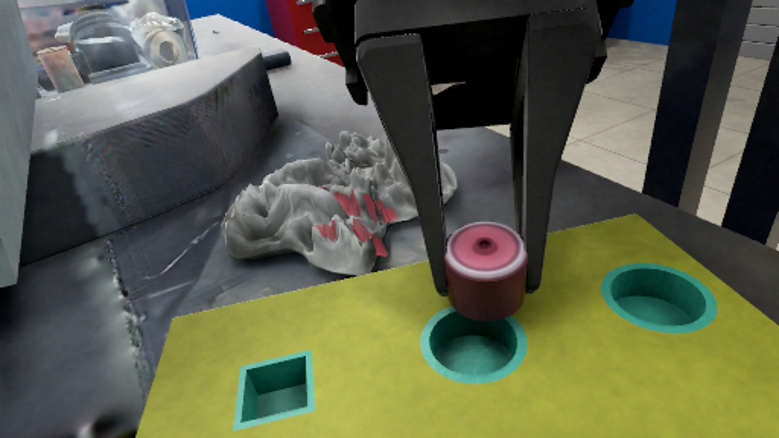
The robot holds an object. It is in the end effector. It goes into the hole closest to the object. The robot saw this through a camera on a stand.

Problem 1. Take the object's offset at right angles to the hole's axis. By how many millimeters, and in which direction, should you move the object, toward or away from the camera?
17.2 mm toward the camera
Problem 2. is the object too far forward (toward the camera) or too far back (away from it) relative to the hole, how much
too far back, 17.2 mm
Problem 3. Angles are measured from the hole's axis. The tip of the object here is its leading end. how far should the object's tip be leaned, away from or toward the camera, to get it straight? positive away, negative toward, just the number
-8°
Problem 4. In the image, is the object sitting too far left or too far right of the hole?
Right
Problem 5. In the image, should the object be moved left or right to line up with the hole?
Left
